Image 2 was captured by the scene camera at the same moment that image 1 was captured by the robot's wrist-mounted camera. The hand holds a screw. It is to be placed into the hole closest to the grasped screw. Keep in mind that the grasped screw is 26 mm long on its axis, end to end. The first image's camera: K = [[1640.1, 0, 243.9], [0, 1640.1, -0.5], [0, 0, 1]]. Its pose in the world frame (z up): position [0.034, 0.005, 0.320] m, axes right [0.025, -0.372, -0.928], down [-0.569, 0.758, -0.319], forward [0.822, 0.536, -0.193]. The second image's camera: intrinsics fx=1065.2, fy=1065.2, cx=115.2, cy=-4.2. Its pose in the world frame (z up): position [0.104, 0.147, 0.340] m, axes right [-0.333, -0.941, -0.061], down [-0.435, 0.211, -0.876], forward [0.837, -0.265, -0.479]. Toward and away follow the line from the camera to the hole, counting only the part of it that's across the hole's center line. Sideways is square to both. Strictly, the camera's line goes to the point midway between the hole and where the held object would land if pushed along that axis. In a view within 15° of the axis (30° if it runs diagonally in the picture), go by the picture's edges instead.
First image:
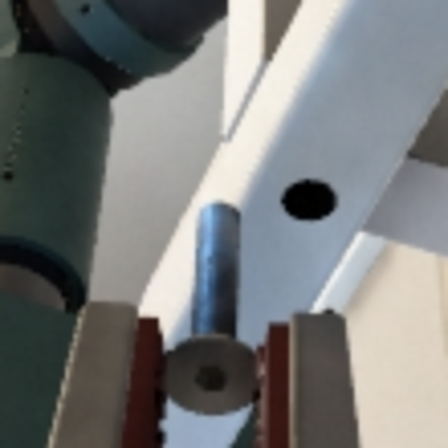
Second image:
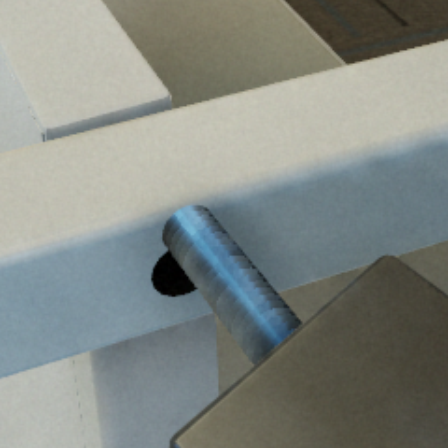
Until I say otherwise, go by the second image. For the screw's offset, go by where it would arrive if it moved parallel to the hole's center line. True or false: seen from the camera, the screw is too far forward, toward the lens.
True

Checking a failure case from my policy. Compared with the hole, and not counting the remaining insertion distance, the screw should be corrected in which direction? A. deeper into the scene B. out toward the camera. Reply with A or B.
A

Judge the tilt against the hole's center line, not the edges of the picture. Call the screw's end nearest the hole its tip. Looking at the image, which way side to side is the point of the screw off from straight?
Left

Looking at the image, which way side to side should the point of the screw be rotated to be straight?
Right
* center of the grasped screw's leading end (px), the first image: (219, 215)
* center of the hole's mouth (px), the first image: (309, 200)
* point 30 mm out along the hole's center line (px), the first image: (312, 403)
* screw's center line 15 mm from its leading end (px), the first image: (215, 305)
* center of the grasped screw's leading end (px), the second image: (184, 224)
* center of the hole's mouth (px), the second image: (183, 269)
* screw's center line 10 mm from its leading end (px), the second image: (242, 299)
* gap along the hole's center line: 5.1 mm
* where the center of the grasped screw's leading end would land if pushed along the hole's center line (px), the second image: (162, 188)
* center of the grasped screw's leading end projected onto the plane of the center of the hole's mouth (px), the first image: (220, 184)

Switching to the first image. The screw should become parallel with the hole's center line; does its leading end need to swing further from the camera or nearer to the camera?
nearer

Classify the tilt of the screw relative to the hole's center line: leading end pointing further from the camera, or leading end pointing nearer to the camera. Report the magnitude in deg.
4° further
